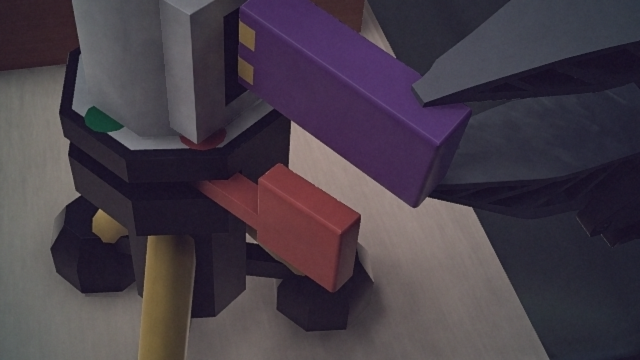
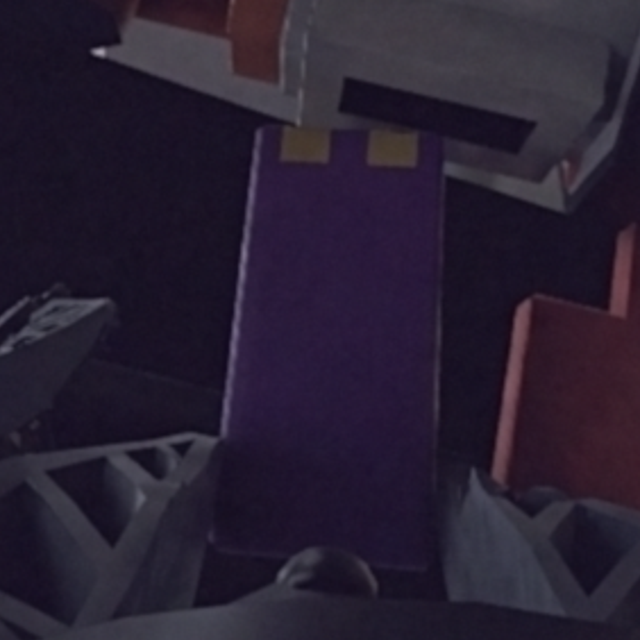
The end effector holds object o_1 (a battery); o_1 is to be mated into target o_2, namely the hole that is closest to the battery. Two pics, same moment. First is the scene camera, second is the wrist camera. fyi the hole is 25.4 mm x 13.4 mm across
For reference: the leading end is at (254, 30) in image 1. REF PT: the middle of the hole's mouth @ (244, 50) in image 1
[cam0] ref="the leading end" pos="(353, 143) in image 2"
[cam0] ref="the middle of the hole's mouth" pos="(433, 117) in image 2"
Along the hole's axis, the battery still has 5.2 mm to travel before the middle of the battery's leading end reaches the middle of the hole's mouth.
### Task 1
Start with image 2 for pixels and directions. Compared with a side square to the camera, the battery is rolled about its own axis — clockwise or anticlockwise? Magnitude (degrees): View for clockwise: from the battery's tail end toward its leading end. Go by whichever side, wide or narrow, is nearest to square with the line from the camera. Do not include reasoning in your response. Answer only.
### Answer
Anticlockwise, 5°

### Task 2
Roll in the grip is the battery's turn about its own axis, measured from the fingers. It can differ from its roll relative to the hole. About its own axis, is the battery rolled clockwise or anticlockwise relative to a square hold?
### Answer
Anticlockwise

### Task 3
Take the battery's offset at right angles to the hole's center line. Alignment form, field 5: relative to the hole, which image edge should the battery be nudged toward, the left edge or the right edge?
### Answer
Right edge

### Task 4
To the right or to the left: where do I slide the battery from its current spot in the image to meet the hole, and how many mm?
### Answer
To the right, 9.6 mm

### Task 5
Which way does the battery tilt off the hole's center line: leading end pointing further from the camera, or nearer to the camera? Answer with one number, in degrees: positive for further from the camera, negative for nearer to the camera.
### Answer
1

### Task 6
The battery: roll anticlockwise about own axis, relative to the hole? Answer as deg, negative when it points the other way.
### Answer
8

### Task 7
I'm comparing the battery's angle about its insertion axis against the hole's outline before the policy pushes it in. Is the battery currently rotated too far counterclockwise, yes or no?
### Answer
Yes.

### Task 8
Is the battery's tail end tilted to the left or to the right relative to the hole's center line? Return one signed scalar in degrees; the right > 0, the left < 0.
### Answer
9

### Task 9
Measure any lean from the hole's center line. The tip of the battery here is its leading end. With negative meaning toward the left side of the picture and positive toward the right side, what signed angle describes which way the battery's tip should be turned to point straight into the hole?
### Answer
+9°

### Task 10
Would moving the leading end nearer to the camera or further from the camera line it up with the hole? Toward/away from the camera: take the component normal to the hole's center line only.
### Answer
Nearer

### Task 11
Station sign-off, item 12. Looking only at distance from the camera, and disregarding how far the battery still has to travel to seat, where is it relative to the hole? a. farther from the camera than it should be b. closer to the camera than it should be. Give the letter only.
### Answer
a
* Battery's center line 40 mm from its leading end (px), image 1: (406, 136)
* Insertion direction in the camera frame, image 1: [-0.78, -0.49, 0.39]
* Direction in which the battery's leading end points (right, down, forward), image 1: [-0.78, -0.57, 0.27]
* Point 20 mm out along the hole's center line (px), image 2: (403, 265)
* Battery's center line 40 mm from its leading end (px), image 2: (329, 472)
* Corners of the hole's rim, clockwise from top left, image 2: (342, 74), (540, 121), (518, 156), (336, 112)
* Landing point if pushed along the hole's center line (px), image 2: (361, 107)
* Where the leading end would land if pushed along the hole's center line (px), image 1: (236, 20)
